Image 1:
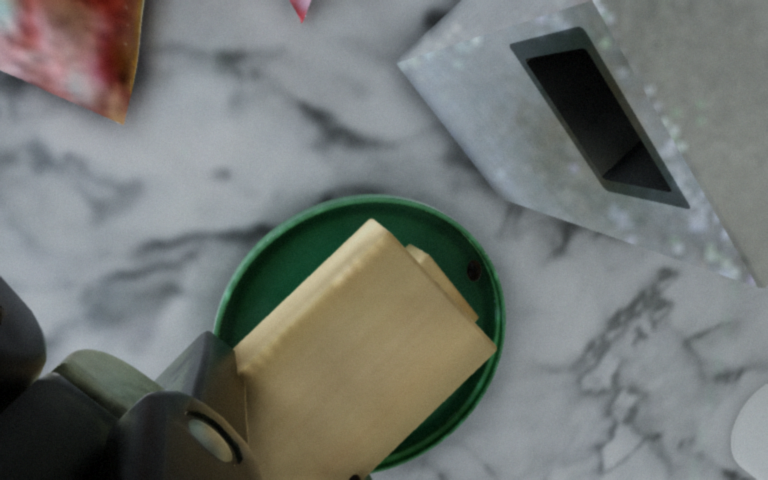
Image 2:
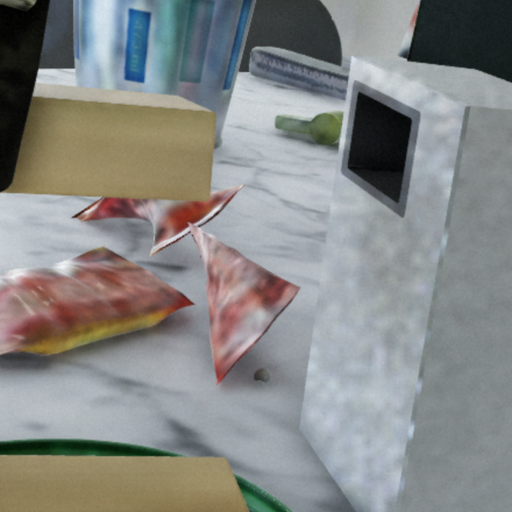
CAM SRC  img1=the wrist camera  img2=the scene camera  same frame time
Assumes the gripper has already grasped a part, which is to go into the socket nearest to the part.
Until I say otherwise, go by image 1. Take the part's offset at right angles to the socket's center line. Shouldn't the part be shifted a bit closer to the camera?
Yes
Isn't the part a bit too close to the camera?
No
